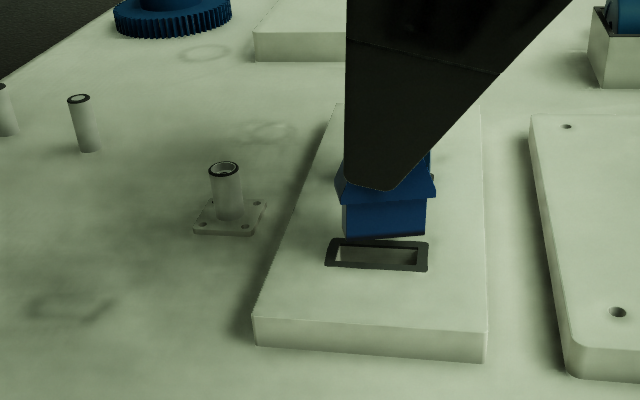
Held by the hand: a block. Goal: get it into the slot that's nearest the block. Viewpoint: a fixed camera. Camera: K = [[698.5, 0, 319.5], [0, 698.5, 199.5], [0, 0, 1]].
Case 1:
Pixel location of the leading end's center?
(382, 231)
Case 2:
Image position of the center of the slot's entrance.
(376, 254)
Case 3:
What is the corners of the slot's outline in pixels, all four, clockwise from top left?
(339, 243), (418, 247), (416, 265), (334, 260)
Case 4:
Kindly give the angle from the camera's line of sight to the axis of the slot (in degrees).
55°
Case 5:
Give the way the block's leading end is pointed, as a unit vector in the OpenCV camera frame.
[0.02, 0.89, 0.47]
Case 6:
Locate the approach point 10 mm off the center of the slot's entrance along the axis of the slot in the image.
(375, 218)
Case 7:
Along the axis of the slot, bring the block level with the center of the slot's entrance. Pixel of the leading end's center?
(383, 256)
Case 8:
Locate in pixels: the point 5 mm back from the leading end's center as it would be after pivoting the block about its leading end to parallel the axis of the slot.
(382, 212)
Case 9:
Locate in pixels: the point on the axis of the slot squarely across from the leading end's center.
(376, 229)
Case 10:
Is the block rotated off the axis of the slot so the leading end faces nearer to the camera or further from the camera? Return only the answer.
nearer
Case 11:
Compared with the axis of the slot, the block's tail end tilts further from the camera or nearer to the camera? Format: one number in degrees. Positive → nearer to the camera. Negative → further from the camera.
-3
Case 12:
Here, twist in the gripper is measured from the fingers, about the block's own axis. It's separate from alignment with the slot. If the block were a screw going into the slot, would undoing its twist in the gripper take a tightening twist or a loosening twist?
It would take a tightening twist of 13 degrees.
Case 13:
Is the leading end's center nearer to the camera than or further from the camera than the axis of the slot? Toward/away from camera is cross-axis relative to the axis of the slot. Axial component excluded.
nearer
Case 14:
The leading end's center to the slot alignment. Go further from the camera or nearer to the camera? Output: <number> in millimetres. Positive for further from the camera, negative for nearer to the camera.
1.0
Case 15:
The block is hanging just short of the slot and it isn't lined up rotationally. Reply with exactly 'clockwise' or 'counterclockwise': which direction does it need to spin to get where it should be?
clockwise
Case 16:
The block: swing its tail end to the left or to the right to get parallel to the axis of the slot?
left
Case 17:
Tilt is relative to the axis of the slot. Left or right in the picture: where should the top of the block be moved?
Left
